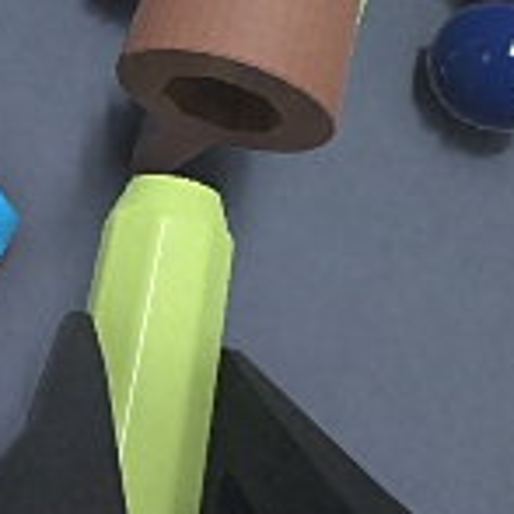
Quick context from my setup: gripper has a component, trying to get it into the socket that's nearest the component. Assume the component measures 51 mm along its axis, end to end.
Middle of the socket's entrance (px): (221, 105)
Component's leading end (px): (175, 188)
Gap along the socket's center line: 16.0 mm
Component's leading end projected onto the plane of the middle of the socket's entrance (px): (204, 93)
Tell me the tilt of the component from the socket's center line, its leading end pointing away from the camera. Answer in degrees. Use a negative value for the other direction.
-0.1
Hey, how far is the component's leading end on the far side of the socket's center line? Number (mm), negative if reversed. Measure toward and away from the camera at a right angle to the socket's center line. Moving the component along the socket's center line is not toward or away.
-2.6
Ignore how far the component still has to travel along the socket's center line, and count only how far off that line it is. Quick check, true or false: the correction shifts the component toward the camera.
False
